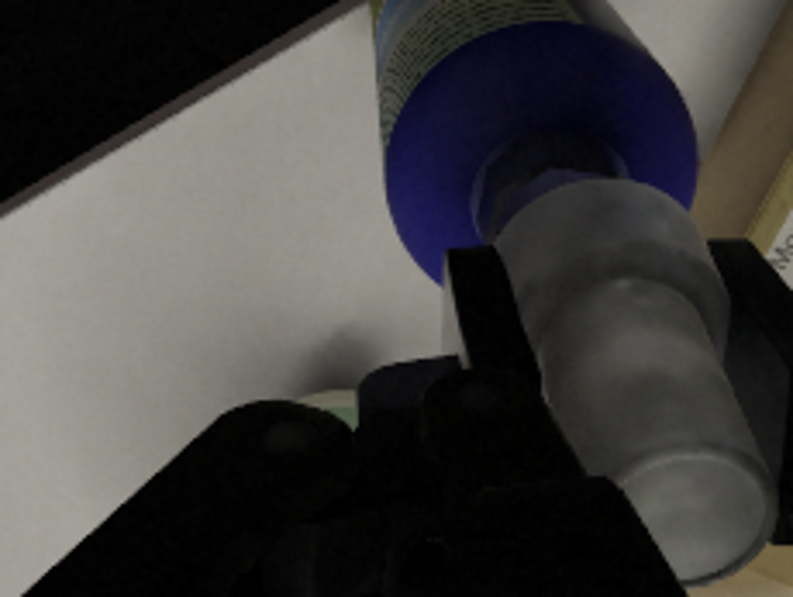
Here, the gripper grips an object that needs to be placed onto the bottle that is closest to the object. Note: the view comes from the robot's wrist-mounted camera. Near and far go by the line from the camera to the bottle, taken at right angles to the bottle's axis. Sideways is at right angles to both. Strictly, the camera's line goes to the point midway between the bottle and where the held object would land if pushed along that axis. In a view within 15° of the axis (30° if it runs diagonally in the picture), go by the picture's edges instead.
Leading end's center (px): x=594, y=275
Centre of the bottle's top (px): x=564, y=232
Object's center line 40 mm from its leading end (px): x=670, y=484
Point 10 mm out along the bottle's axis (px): x=576, y=261
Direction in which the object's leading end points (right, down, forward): [-0.02, -0.48, 0.88]
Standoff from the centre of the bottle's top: 2.10 cm
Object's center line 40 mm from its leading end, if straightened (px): x=669, y=446
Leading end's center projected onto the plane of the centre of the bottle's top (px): x=567, y=212
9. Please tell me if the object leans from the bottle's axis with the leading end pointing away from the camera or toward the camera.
Toward
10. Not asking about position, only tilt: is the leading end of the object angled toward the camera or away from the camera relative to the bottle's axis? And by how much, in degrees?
Toward, 6°
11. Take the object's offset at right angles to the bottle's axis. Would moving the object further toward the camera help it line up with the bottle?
No
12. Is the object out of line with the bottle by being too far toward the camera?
Yes
